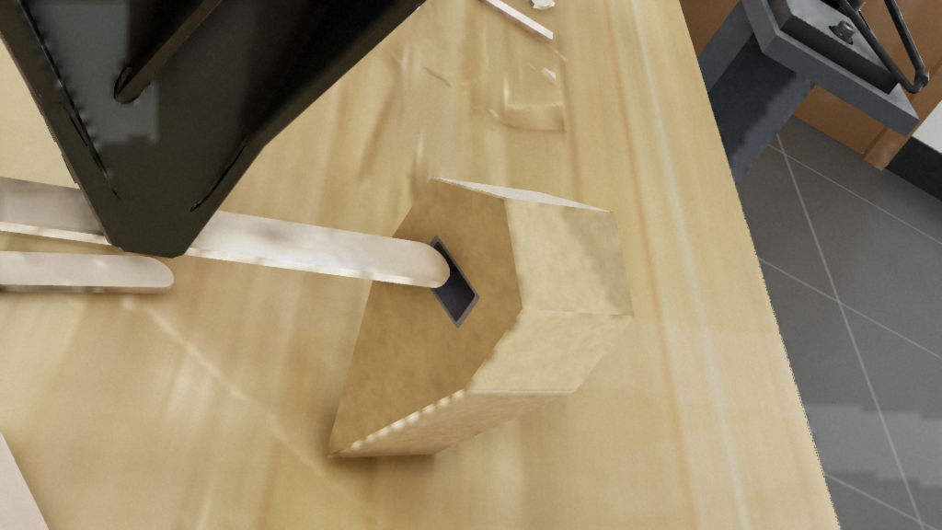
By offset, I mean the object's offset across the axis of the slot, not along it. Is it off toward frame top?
Yes
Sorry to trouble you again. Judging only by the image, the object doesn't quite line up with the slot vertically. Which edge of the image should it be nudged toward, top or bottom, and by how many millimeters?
Bottom, 2.5 mm
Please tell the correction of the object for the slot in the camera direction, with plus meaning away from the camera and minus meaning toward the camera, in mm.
+2.7 mm
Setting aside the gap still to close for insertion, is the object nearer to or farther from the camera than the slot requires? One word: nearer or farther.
nearer
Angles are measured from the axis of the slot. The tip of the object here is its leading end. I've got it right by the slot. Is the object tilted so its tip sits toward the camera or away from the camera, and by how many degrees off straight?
Tip toward the camera, 5°
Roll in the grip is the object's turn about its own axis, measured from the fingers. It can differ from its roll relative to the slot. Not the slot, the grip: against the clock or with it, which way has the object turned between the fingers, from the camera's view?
with
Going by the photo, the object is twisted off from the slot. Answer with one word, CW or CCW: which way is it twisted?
CW
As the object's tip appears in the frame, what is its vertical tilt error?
Tip tilted down
